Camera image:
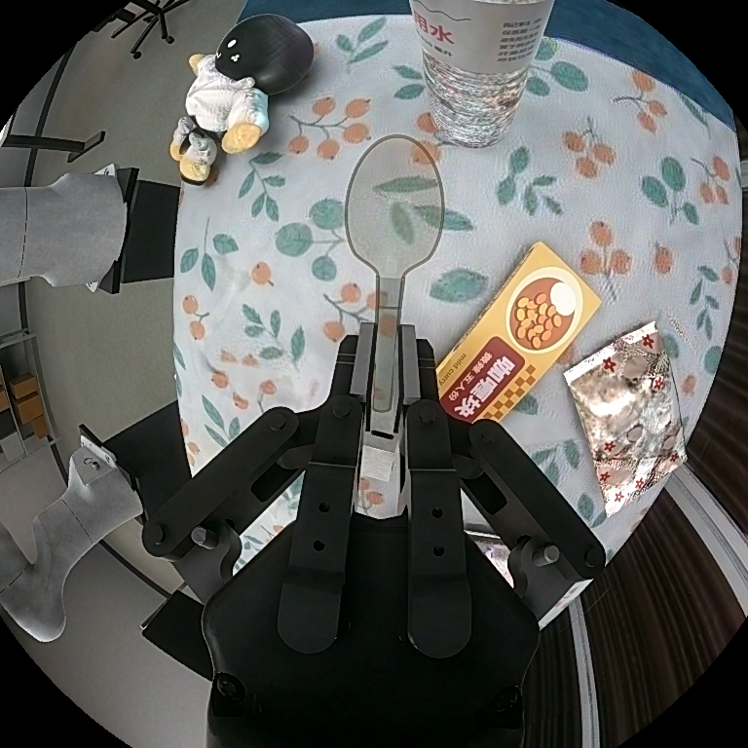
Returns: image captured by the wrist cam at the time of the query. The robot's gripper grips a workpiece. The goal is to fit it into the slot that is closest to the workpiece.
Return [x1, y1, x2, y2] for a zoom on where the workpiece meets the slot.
[320, 350, 420, 450]
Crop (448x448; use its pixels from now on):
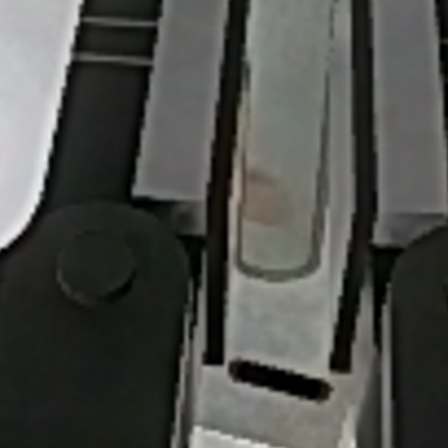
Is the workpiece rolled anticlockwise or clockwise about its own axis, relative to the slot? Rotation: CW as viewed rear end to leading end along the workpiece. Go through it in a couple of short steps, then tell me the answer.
Across its leading end, its midline runs from [241, 277] to [306, 280]
Matched to the slot, that would run from [242, 271] to [304, 286]
So it's rolled about 13° anticlockwise
Answer: anticlockwise
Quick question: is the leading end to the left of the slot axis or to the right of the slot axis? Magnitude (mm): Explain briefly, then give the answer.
Leading end at [273, 278], slot at [279, 380]
Gap along the axis ≈ 22.3 mm
Pushed straight in, it lands at [265, 366]
Its miss has a component of 15.2 px to the left
Scale that way ≈ 7.48 px/mm
Offset = 15.2 / 7.48 = 2.0 mm
Answer: 2.0 mm left
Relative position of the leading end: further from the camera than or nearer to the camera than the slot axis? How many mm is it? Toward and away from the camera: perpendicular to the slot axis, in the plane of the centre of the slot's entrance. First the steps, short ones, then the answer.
Leading end at [273, 278], slot at [279, 380]
Gap along the axis ≈ 22.3 mm
Pushed straight in, it lands at [265, 366]
Its miss has a component of 12.0 px further from the camera
Scale that way ≈ 6.47 px/mm
Offset = 12.0 / 6.47 = 1.9 mm
Answer: 1.9 mm further
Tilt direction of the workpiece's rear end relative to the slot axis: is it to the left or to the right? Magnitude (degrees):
0 deg
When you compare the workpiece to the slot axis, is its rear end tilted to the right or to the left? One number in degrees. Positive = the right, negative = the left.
0
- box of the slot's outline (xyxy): [236, 363, 323, 397]
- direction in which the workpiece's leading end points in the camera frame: [-0.02, 0.62, 0.79]
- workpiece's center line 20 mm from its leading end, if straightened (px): [282, 181]
